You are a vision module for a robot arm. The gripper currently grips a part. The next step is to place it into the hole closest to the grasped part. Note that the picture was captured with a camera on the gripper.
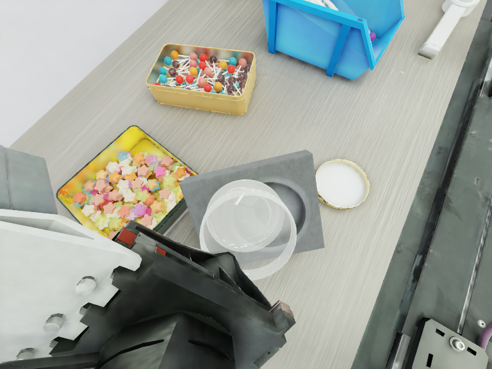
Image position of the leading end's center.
(245, 214)

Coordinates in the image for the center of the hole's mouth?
(269, 216)

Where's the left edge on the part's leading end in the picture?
(209, 219)

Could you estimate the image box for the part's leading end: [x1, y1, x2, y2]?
[209, 180, 280, 245]

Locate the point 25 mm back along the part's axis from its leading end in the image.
(246, 225)

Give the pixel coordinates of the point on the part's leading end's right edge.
(280, 209)

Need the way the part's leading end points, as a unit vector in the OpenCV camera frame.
[-0.07, -0.27, 0.96]

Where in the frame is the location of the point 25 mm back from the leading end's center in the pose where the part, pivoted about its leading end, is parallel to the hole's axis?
(245, 227)

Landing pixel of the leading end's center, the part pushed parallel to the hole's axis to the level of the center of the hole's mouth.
(245, 210)

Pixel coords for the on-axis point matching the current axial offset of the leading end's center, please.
(270, 220)

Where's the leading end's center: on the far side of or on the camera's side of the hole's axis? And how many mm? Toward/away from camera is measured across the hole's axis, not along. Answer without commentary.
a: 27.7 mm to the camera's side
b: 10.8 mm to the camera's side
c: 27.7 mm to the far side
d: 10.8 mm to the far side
b

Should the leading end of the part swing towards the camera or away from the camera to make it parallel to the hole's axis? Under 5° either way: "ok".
ok

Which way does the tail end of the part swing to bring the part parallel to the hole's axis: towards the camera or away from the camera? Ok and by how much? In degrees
4° away
